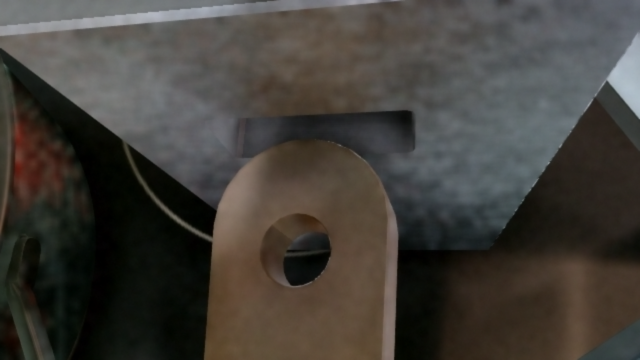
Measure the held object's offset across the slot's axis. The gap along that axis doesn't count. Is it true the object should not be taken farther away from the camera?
Yes

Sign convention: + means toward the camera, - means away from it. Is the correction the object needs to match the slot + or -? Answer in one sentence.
The correction is +.

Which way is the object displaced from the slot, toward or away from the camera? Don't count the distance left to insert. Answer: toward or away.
away

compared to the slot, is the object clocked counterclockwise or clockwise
counterclockwise
